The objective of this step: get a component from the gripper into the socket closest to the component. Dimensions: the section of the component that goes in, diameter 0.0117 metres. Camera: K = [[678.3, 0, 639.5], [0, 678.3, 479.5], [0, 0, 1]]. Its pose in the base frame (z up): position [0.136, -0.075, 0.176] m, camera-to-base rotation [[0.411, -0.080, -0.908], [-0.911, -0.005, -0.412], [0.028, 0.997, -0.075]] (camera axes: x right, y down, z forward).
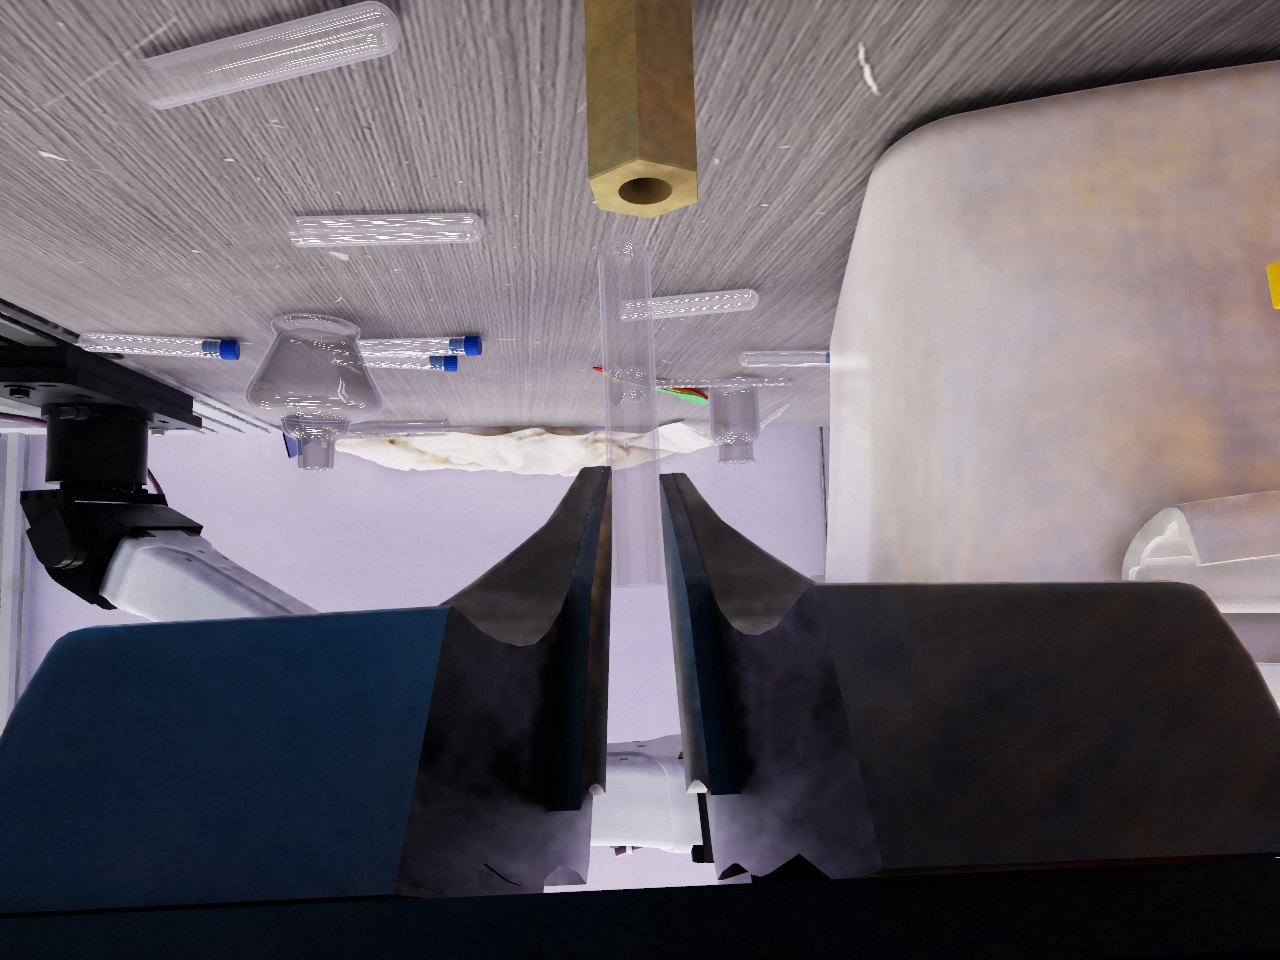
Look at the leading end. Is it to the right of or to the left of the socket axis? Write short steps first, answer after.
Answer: Leading end at (622, 236), socket at (645, 191)
Gap along the axis ≈ 12.3 mm
Pushed straight in, it lands at (621, 183)
Its miss has a component of 23.7 px left
Scale that way ≈ 4.35 px/mm
Offset = 23.7 / 4.35 = 5.4 mm
Answer: Left
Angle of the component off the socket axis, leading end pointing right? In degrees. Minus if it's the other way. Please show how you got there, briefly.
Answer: Leading end at (622, 236)
50 mm back along its center line: (632, 456)
If it were straight, that would be at (628, 456)
The difference has a component of 4.0 px right
At about 4.54 px/mm, that's 4.0 / 4.54 = 0.9 mm
Its rear end leans asin(0.9 / 50) = 1° that way, so its leading end points left
Answer: -1
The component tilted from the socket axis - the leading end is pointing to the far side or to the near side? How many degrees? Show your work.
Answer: Leading end at (622, 236)
50 mm back along its center line: (632, 456)
If it were straight, that would be at (628, 456)
The difference has a component of 0.1 px to the far side
At about 0.5 px/mm, that's 0.1 / 0.5 = 0.2 mm
Its rear end leans asin(0.2 / 50) = 0° that way
Answer: 0 deg
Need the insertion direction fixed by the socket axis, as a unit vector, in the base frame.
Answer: [0.00, 0.00, -1.00]
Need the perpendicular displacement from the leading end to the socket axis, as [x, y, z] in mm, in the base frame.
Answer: [-1.3, -6.6, 0.0]
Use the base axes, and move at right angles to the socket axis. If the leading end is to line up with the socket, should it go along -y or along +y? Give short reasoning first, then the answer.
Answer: Move right ≈ 5.4 mm, along [0.42, -0.91, 0.00]
Move to the far side ≈ 3.9 mm, along [-0.91, -0.42, 0.00]
y: 5.4 × -0.91 + 3.9 × -0.42 = -6.6 mm
Answer: -y
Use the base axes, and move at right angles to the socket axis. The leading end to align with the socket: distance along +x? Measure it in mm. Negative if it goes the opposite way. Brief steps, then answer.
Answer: Move right ≈ 5.4 mm, along [0.42, -0.91, 0.00]
Move to the far side ≈ 3.9 mm, along [-0.91, -0.42, 0.00]
x: 5.4 × 0.42 + 3.9 × -0.91 = -1.3 mm
Answer: -1.3
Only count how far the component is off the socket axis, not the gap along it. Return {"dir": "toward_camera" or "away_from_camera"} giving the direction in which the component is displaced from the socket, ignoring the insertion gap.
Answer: {"dir": "toward_camera"}
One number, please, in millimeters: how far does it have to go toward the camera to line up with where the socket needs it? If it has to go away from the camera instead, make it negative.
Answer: -3.9 mm
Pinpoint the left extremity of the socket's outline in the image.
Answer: (618, 192)
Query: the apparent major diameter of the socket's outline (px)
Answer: 54
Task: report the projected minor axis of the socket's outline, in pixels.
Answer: 27
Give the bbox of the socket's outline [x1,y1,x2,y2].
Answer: [618, 177, 672, 204]
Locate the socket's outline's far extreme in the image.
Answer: (645, 204)
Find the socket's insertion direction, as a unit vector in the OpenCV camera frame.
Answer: [-0.03, -1.00, 0.08]
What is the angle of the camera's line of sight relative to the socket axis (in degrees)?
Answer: 63
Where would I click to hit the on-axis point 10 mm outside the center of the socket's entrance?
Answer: (646, 233)
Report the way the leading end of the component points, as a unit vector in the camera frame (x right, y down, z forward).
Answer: [-0.05, -1.00, 0.07]
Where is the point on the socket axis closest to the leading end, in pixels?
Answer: (646, 242)
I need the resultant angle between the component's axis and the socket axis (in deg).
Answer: 1
